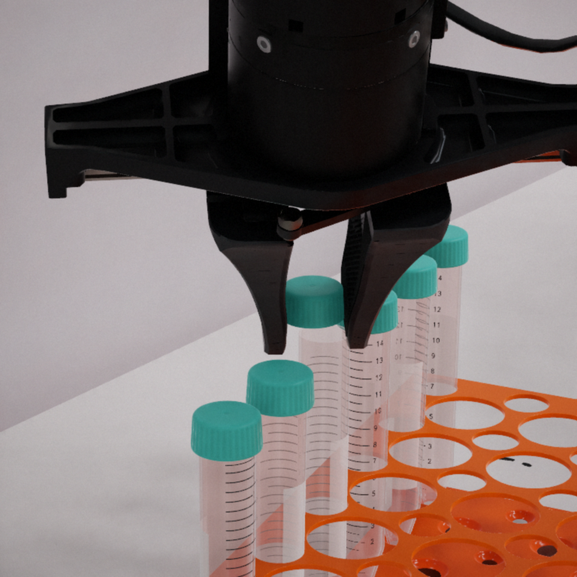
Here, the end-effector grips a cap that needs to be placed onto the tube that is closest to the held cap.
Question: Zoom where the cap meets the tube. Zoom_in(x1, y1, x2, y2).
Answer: zoom_in(260, 250, 400, 390)
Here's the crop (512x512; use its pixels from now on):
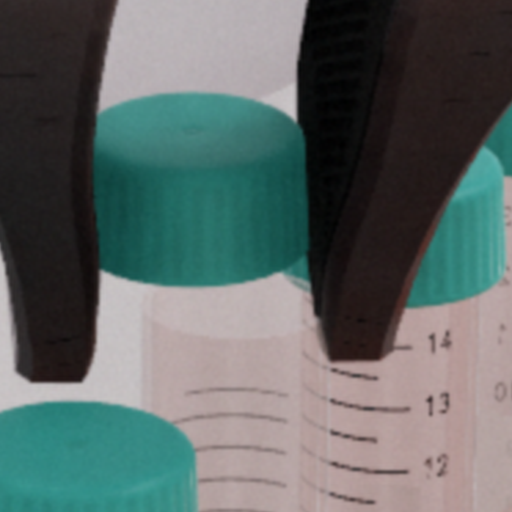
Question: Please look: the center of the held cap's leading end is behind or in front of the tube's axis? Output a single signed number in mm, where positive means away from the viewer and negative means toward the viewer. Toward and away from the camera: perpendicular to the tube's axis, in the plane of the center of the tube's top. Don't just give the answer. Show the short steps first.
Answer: Bottom at [192, 241], tube at [236, 303]
Gap along the axis ≈ 3.0 mm
Pushed straight on, it lands at [191, 272]
Its miss has a component of 30.5 px away from the viewer
Scale that way ≈ 4.14 px/mm
Offset = 30.5 / 4.14 = 7.4 mm
So: 7.4
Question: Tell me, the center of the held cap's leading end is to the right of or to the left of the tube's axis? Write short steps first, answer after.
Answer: Bottom at [192, 241], tube at [236, 303]
Gap along the axis ≈ 3.0 mm
Pushed straight on, it lands at [191, 272]
Its miss has a component of 44.8 px to the left
Scale that way ≈ 11.26 px/mm
Offset = 44.8 / 11.26 = 4.0 mm
So: Left
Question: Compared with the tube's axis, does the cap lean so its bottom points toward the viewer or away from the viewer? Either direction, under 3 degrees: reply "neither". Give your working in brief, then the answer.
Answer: Bottom at [192, 241]
10 mm back along its center line: [192, 137]
If it were straight, that would be at [193, 135]
The difference has a component of 1.5 px toward the viewer
At about 3.93 px/mm, that's 1.5 / 3.93 = 0.4 mm
Its upper end leans asin(0.4 / 10) = 2° that way, so its bottom points away from the viewer
So: neither
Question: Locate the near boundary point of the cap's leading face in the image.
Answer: [191, 289]
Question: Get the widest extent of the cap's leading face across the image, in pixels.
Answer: 237 px
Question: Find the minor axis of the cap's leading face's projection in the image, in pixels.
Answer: 94 px
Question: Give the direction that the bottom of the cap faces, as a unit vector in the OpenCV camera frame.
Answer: [0.00, 0.92, 0.38]
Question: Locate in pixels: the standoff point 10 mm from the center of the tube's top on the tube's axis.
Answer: [237, 197]
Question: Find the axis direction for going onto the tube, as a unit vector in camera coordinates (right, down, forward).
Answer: [-0.01, 0.94, 0.35]
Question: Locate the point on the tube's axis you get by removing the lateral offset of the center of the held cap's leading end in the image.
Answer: [236, 271]
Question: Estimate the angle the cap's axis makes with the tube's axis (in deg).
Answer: 2 degrees
